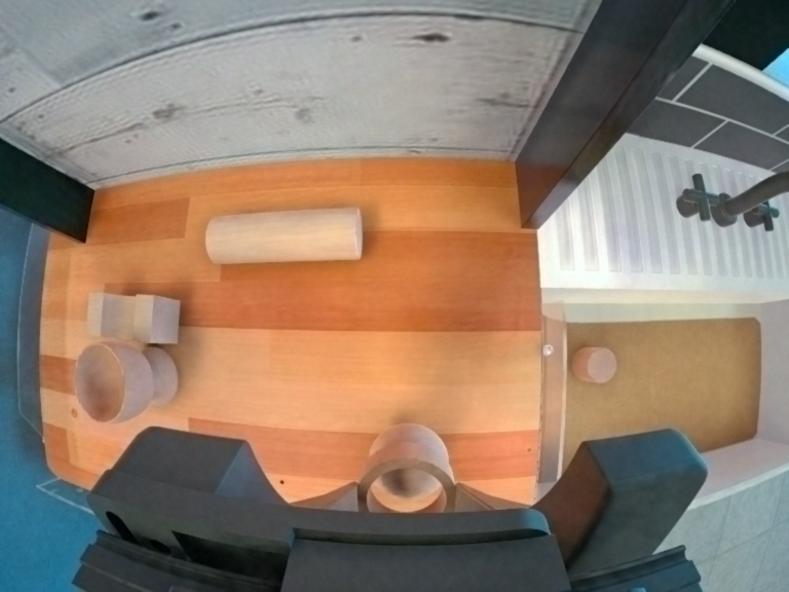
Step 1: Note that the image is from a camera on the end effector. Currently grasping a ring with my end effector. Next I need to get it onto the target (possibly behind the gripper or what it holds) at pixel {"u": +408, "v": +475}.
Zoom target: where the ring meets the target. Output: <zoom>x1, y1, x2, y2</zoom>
<zoom>330, 410, 480, 560</zoom>
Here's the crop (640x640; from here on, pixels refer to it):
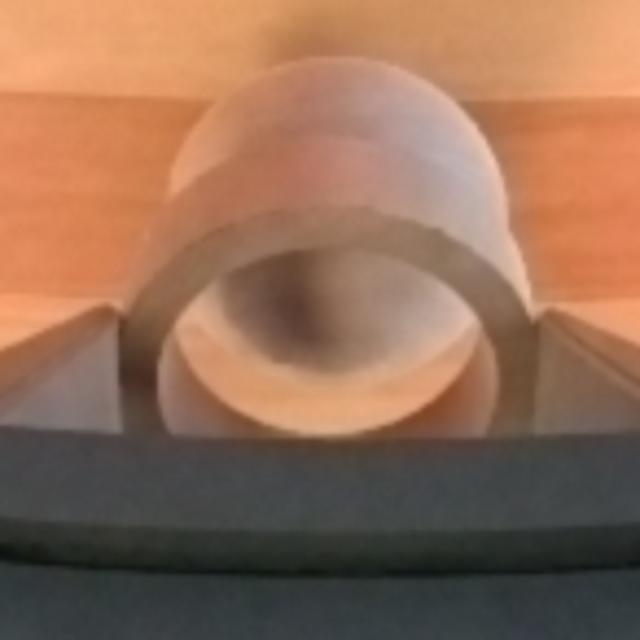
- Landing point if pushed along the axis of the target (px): (327, 284)
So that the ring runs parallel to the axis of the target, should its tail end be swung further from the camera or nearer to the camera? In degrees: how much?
Nearer, 10 deg
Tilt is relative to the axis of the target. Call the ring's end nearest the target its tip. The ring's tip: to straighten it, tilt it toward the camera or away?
Away, by 10°.
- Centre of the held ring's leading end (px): (327, 311)
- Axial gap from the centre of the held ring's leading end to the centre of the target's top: 8.3 mm
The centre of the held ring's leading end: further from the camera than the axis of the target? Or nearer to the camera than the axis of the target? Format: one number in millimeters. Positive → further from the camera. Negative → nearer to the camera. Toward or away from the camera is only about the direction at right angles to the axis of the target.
0.7
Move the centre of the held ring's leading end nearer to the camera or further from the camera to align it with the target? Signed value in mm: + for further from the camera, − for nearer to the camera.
-0.7
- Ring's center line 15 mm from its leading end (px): (327, 388)
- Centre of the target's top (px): (335, 278)
